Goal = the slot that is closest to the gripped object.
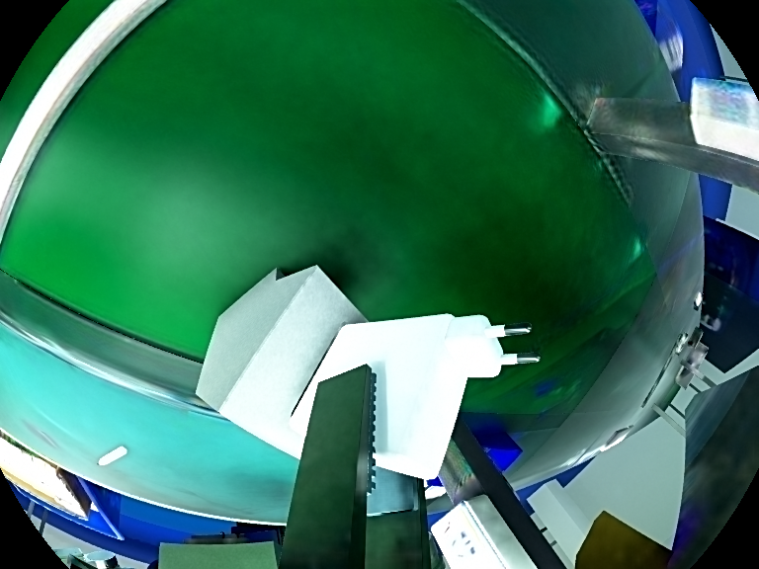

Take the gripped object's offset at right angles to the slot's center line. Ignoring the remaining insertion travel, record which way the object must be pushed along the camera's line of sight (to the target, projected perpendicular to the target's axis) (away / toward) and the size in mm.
Away, 6 mm
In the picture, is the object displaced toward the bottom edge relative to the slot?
Yes
